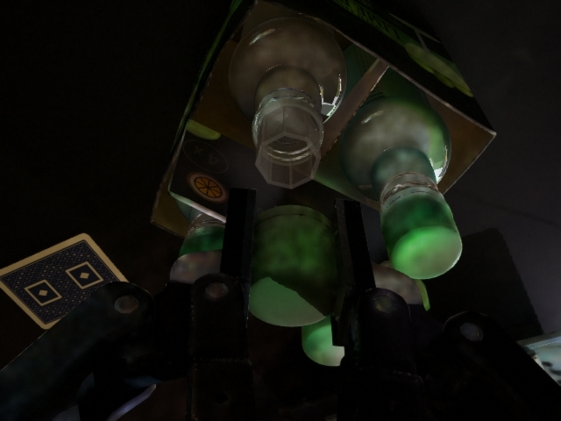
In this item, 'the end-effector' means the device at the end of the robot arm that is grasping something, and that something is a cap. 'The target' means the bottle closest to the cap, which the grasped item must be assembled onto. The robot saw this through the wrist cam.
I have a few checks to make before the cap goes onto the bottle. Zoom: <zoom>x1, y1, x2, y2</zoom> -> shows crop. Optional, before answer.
<zoom>100, 120, 360, 380</zoom>
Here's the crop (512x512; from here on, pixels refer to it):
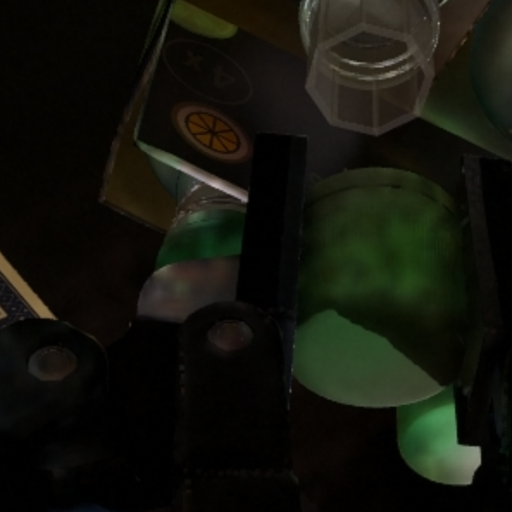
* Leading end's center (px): (376, 227)
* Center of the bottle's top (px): (369, 81)
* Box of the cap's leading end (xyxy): [290, 166, 463, 283]
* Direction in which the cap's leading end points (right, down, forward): [0.02, -0.71, 0.71]
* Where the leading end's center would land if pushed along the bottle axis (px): (375, 129)
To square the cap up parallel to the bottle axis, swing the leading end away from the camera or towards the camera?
Away
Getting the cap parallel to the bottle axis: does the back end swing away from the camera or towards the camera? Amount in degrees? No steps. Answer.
Towards, 10 deg
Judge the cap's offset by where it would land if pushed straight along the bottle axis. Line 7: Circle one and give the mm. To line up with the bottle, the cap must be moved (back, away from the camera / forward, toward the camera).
Forward, toward the camera, 9.0 mm
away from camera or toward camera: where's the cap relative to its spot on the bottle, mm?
away from camera, 9.0 mm
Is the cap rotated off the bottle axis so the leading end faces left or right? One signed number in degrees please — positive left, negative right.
-1
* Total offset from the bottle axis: 9.1 mm
